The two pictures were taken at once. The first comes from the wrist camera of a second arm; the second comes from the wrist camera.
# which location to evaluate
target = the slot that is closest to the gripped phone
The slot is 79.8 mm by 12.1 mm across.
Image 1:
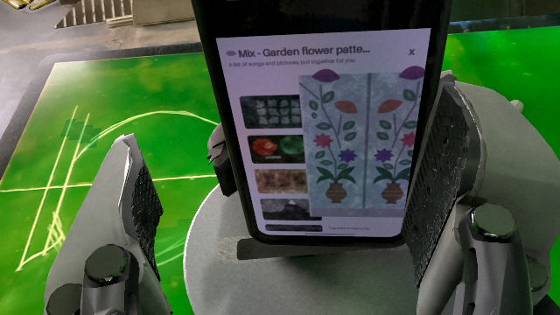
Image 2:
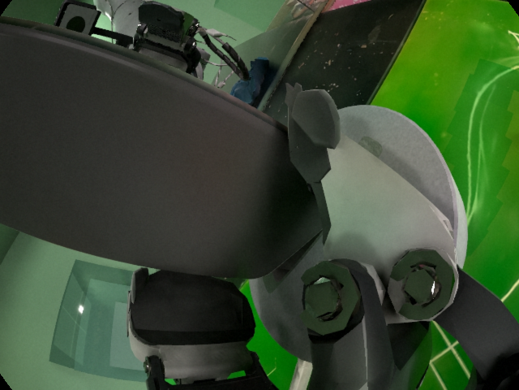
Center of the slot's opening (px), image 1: (315, 243)
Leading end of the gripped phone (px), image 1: (328, 239)
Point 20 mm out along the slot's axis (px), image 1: (316, 221)
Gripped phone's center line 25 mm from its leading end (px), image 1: (327, 207)
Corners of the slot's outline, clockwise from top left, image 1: (236, 239), (391, 226), (397, 247), (236, 260)
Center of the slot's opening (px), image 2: (314, 225)
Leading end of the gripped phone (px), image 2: (304, 235)
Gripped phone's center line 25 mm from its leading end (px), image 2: (266, 226)
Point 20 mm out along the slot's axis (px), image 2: (283, 216)
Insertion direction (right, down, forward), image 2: [0.84, 0.28, 0.46]
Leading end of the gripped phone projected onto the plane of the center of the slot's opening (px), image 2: (307, 235)
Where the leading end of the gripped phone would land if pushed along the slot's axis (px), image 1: (328, 241)
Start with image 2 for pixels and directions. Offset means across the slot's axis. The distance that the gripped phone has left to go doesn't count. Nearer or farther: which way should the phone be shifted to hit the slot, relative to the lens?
Nearer
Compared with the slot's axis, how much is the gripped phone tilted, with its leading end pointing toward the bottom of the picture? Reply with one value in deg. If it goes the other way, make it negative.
-1
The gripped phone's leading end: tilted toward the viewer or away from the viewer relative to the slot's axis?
Away
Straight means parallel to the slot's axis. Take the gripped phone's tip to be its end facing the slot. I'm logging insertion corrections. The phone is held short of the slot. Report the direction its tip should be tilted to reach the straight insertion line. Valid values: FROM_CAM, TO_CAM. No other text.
TO_CAM
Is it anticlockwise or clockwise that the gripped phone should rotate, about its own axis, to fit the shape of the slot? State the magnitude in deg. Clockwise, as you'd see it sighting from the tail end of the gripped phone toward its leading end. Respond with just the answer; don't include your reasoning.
9° anticlockwise
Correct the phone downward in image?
No
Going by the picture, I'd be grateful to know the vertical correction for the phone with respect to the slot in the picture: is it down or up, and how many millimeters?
Up, 5.7 mm
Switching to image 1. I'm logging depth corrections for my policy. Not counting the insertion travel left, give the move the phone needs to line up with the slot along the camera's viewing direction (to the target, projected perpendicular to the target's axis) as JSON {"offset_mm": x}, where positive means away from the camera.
{"offset_mm": -1.4}
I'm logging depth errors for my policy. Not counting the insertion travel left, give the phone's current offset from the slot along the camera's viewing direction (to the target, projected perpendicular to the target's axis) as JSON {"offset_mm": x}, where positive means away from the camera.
{"offset_mm": 1.4}
